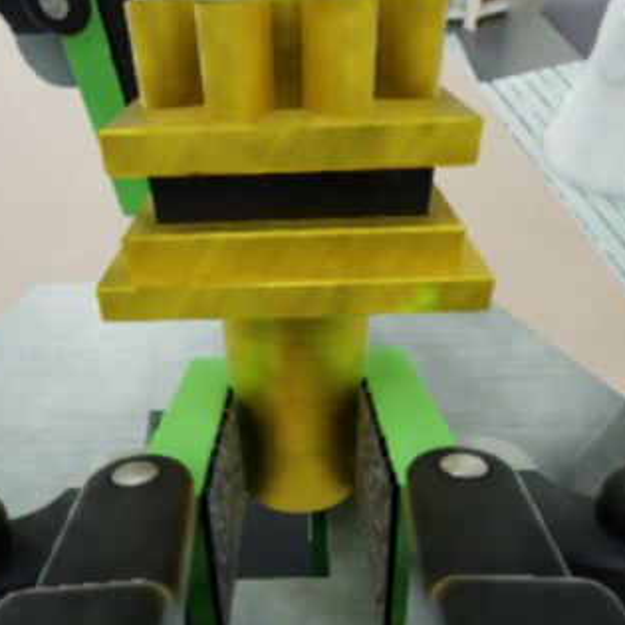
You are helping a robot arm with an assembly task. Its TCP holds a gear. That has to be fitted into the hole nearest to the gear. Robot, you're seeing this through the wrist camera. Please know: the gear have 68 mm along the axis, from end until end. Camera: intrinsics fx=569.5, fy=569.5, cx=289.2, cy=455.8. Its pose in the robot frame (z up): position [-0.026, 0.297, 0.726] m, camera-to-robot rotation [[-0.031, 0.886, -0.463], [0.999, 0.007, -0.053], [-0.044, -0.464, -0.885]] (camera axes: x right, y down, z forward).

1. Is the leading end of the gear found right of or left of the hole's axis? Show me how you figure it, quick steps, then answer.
Lower end at x=299, y=470, hole at x=233, y=487
Gap along the axis ≈ 7.3 mm
Pushed straight in, it lands at x=300, y=486
Its miss has a component of 66.5 px right
Scale that way ≈ 5.13 px/mm
Offset = 66.5 / 5.13 = 13.0 mm
So: right
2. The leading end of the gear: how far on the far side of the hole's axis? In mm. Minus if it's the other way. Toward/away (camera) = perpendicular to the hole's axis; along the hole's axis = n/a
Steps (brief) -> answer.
Lower end at x=299, y=470, hole at x=233, y=487
Gap along the axis ≈ 7.3 mm
Pushed straight in, it lands at x=300, y=486
Its miss has a component of 12.3 px towards the camera
Scale that way ≈ 4.65 px/mm
Offset = 12.3 / 4.65 = 2.6 mm
So: -2.6
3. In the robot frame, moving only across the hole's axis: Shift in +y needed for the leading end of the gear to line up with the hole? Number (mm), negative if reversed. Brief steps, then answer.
Move right ≈ -13.0 mm, along [-0.22, 0.98, 0.00]
Move away from the camera ≈ 2.6 mm, along [-0.98, -0.22, 0.00]
y: -13.0 × 0.98 + 2.6 × -0.22 = -13.3 mm
So: -13.3
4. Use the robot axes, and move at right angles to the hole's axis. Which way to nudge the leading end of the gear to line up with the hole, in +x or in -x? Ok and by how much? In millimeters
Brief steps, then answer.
Move right ≈ -13.0 mm, along [-0.22, 0.98, 0.00]
Move away from the camera ≈ 2.6 mm, along [-0.98, -0.22, 0.00]
x: -13.0 × -0.22 + 2.6 × -0.98 = 0.3 mm
So: +x, 0.3 mm
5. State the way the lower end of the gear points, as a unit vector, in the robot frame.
[0.37, 0.00, -0.93]
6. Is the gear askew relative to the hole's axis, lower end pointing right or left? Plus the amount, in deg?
left, 4 deg
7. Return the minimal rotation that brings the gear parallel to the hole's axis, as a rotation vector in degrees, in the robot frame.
[0, 22, 0]
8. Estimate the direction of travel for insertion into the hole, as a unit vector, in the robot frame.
[0.00, 0.00, -1.00]
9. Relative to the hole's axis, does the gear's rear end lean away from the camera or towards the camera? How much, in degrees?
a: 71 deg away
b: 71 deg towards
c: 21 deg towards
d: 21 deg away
d
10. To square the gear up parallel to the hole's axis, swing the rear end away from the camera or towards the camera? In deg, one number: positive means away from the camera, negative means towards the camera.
-21
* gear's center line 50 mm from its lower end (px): x=291, y=175
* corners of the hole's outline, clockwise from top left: x=150, y=411, x=323, y=405, x=330, y=577, x=129, y=581
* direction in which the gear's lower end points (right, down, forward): [0.03, 0.76, 0.65]
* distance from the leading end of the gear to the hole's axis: 13.2 mm
